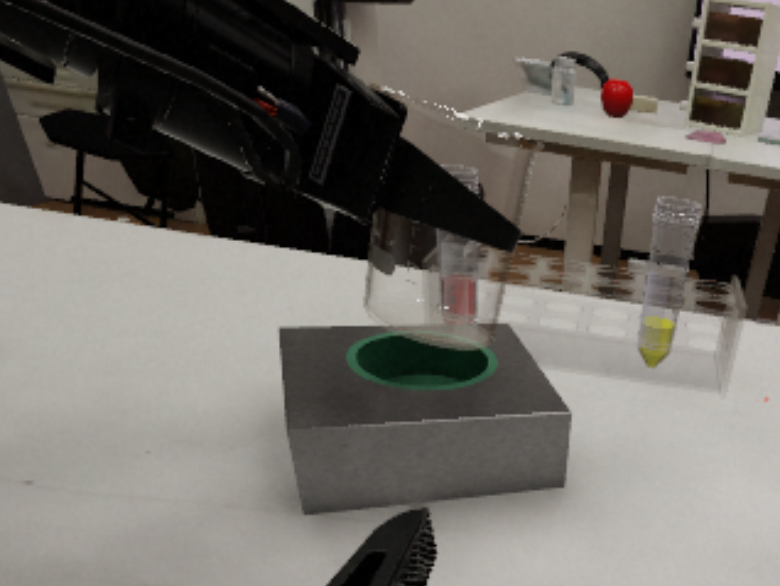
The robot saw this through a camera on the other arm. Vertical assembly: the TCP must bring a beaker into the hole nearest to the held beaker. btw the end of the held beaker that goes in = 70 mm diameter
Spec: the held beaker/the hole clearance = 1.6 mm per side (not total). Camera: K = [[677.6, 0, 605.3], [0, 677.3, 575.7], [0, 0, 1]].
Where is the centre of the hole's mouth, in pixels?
(423, 358)
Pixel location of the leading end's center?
(429, 326)
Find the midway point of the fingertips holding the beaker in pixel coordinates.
(481, 219)
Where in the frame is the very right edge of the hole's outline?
(488, 359)
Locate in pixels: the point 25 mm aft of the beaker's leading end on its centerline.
(437, 280)
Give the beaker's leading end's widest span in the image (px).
129
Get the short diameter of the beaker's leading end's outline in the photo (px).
35
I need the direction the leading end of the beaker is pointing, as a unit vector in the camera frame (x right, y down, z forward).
[-0.30, 0.80, 0.52]
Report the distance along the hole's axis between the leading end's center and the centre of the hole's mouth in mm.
20.5 mm
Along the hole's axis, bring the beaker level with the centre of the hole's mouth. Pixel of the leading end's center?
(431, 362)
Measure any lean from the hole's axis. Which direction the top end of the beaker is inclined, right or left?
It is inclined to the right.
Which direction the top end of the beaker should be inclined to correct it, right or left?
It should be inclined to the left.
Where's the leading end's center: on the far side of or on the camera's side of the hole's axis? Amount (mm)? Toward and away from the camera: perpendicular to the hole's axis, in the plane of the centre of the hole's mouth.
Can't tell exactly from this view: somewhere between 17.0 mm to the camera's side and 2.0 mm to the camera's side. A closer look or another angle would help.
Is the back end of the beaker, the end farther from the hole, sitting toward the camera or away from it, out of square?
Away from it
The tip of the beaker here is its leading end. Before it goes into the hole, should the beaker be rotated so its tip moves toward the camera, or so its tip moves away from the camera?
It should be rotated so its tip moves away from the camera.
